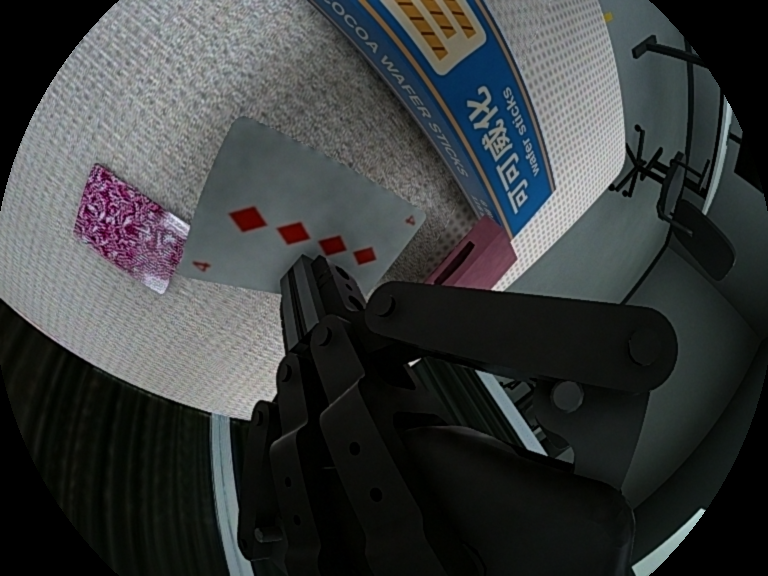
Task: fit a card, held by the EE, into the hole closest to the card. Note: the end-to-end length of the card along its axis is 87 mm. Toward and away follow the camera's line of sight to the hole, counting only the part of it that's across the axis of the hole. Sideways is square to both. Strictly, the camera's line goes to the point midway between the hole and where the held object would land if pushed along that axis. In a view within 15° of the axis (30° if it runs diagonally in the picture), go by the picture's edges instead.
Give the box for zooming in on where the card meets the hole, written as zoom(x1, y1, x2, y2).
zoom(80, 0, 530, 450)
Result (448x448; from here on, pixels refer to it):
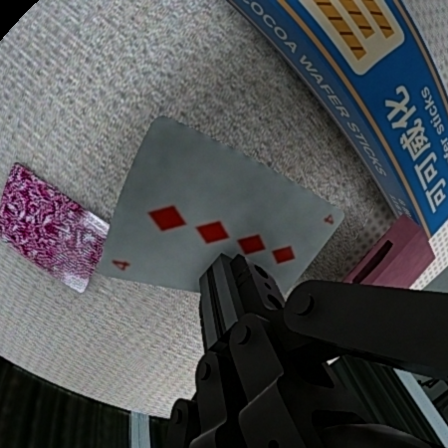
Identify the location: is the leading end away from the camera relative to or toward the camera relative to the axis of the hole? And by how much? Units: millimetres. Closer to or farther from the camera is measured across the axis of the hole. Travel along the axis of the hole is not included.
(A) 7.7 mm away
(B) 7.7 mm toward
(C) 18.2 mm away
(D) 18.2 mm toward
A
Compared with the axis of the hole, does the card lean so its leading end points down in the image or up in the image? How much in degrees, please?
up, 4°
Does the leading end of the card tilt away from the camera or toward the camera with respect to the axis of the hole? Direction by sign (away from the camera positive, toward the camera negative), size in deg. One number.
-6
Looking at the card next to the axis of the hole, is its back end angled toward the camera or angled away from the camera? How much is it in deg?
away, 6°
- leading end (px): (310, 262)
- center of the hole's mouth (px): (356, 282)
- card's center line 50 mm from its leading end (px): (218, 232)
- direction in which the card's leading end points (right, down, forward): [0.66, 0.15, 0.73]
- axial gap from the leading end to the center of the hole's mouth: 37.5 mm
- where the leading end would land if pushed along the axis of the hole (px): (344, 278)
